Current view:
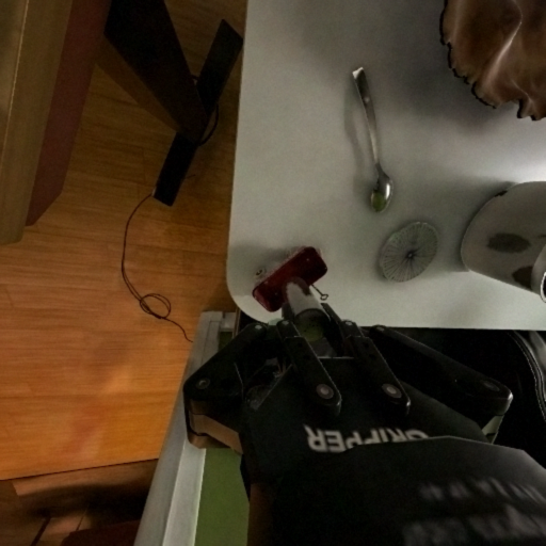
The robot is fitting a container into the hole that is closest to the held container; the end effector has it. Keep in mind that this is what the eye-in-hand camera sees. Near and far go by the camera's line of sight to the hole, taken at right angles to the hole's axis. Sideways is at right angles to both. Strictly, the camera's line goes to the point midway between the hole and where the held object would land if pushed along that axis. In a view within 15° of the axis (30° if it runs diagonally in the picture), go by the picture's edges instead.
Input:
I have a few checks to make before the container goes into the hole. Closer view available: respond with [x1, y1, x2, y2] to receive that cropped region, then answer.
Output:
[190, 200, 370, 380]
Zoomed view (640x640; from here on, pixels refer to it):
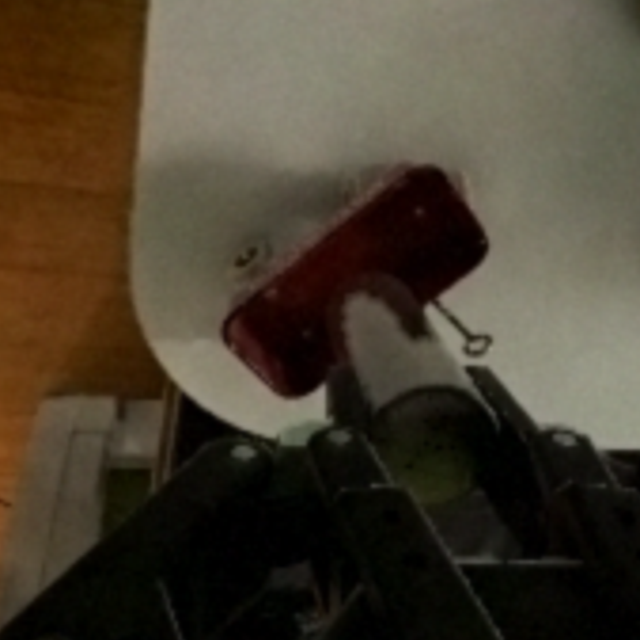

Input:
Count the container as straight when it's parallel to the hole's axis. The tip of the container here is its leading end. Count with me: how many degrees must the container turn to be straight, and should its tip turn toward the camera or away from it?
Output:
11 degrees, toward the camera.

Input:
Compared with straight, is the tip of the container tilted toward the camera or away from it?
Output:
The tip is tilted 11° away from the camera.

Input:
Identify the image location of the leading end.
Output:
(370, 314)

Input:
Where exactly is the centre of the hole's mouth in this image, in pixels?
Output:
(357, 290)

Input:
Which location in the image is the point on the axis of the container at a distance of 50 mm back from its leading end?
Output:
(401, 382)

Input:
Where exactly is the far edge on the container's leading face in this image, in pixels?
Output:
(391, 350)

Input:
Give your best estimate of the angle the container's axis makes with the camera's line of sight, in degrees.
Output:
23°

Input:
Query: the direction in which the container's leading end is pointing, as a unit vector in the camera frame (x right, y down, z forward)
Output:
[-0.05, -0.28, 0.96]

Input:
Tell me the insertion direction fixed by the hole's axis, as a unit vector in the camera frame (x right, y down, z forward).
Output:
[-0.18, -0.41, 0.90]

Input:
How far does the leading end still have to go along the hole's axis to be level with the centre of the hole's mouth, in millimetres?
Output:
Unclear from this far: about 8 to 33 mm. A closer look would settle it.

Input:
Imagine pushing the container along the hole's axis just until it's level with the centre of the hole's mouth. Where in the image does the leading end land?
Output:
(356, 290)

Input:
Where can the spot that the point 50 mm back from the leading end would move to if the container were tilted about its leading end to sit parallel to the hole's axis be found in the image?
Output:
(422, 404)
